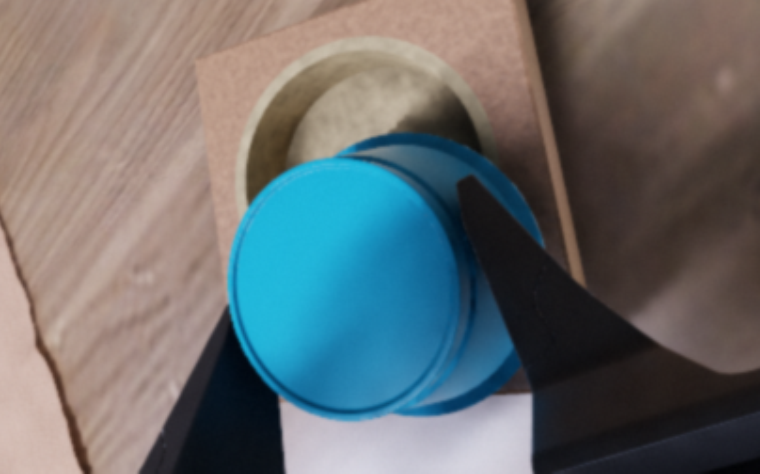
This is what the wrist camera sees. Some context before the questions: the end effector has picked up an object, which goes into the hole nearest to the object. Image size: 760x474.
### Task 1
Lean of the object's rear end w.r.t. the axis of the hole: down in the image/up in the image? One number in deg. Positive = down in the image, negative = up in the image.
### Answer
-1

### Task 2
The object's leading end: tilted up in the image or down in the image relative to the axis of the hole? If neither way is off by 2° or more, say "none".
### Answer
none

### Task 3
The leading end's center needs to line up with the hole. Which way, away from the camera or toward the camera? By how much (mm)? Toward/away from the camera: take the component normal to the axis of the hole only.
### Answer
away, 16 mm

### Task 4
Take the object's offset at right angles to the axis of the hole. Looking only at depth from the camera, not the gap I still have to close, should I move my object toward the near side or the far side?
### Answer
Toward the far side.

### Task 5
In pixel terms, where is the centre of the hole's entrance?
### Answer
(353, 178)

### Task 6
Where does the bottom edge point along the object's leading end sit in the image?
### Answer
(414, 413)

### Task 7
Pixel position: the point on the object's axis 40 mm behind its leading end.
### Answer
(336, 285)

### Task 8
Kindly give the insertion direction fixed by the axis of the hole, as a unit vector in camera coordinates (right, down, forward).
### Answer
[0.44, 0.05, 0.90]

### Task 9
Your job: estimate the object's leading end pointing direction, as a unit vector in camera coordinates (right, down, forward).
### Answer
[0.47, 0.07, 0.88]

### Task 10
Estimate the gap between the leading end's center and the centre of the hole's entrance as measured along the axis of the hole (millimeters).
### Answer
9 mm

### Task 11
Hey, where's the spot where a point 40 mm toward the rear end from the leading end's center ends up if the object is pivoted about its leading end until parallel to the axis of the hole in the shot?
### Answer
(341, 290)
